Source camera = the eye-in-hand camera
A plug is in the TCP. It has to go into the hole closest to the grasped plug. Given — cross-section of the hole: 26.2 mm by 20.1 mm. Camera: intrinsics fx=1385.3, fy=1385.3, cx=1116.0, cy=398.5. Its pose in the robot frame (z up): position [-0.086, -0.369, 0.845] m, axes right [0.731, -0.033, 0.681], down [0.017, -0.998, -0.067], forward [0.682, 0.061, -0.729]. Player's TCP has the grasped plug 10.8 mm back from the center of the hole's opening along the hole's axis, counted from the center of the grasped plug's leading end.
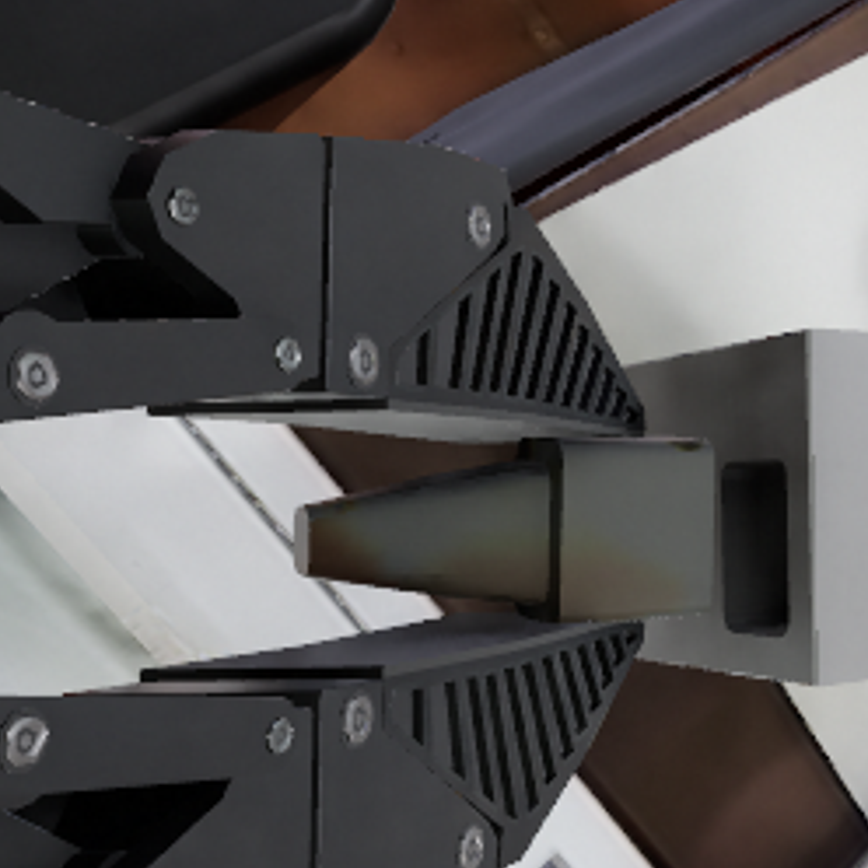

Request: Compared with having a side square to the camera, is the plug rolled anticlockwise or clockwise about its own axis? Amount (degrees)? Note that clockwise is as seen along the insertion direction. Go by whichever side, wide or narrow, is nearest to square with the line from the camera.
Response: 6° clockwise

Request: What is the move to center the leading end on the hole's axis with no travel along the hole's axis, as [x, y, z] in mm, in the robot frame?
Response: [0.0, -4.0, -0.2]

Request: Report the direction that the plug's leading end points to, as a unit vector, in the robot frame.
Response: [1.00, 0.00, 0.03]

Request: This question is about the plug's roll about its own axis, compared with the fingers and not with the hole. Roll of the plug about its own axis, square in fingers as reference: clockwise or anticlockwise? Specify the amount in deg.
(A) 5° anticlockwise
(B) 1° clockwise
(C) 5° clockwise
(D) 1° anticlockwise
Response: C

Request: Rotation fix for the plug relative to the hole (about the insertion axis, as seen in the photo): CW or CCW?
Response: CCW

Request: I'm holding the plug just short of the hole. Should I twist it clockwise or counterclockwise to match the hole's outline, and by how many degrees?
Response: Counterclockwise, 5 degrees.

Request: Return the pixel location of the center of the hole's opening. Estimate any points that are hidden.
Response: (753, 547)

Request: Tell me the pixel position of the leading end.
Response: (686, 523)

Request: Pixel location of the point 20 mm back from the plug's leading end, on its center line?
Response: (544, 530)

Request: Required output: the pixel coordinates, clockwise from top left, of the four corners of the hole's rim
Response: (720, 462), (786, 457), (789, 639), (723, 631)

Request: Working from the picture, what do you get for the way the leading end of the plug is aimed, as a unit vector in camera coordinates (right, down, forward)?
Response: [0.75, 0.01, 0.66]

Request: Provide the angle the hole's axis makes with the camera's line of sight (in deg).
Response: 62

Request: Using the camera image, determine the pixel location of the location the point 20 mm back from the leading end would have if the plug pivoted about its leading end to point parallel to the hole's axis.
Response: (546, 529)

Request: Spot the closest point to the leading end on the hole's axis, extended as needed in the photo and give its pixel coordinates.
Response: (686, 551)

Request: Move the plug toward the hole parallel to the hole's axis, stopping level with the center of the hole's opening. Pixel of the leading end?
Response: (754, 520)
